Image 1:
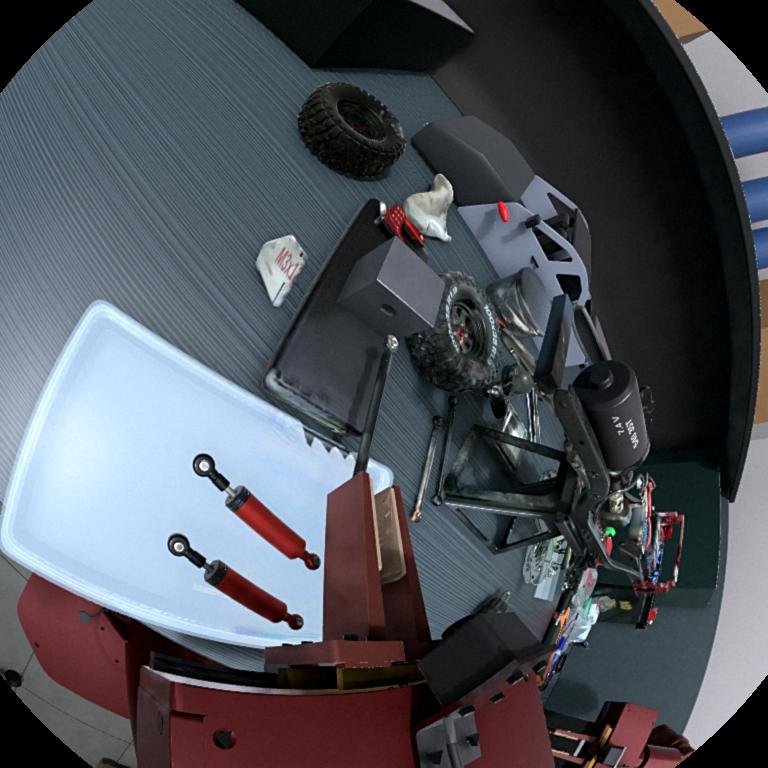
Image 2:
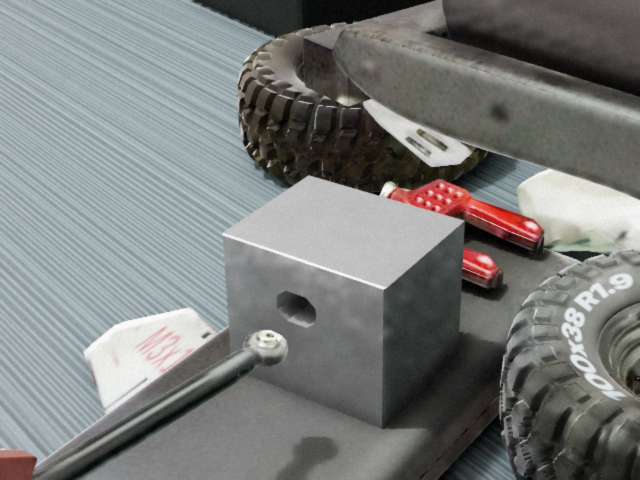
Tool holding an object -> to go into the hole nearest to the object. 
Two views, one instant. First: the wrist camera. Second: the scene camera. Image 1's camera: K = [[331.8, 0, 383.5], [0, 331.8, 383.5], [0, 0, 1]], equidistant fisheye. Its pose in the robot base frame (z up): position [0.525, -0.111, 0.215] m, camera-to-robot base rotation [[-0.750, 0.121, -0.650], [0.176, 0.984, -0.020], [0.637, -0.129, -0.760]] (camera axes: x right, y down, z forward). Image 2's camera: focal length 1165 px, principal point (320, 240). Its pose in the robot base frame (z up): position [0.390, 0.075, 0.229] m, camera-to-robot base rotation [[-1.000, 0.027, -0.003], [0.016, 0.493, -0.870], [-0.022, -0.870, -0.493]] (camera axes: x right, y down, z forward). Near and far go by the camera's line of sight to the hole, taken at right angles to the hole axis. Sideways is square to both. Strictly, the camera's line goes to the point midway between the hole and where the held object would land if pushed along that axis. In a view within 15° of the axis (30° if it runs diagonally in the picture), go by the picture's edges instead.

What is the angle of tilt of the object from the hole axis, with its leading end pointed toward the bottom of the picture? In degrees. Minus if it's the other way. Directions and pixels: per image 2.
5

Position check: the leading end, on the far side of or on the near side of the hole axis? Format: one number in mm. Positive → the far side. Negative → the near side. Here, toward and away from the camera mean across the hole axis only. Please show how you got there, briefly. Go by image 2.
Image 2: leading end at (278, 340), hole at (296, 309)
Image 1: leading end at (391, 337), hole at (388, 310)
Let g be the gap along the axis, d the offset away from image 2's camera, and s the offset downward in image 2
s ≈ 3.0 mm
In image 2 it looks 7.5 mm out along the axis: 0.74 g + 0.68 d - 0.01 s = 7.5
In image 1 it looks 6.8 mm across the axis (right is positive): -0.95 d + 0.3 s = 6.8
Solving: g = 15.9 mm, d = -6.2 mm
Answer: -6.2

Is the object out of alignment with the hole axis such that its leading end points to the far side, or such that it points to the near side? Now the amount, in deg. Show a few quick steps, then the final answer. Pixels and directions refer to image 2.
If it were straight, the object would be seen about 49° from end-on
It's seen about 43° from end-on
Its rear end leans 49 - 43 = 6° to the near side, so its leading end points to the far side
Answer: 6° to the far side

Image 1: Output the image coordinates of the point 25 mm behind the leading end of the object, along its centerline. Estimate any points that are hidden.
(382, 374)

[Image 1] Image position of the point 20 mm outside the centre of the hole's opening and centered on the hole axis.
(378, 338)

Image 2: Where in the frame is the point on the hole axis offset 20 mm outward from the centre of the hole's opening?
(244, 350)

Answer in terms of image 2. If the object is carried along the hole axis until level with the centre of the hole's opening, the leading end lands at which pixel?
(318, 308)

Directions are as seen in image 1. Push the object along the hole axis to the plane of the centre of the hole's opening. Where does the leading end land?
(399, 315)

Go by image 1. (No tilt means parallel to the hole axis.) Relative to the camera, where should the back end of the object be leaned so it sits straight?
Away from the camera

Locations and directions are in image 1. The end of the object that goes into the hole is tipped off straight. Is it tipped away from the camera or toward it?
away
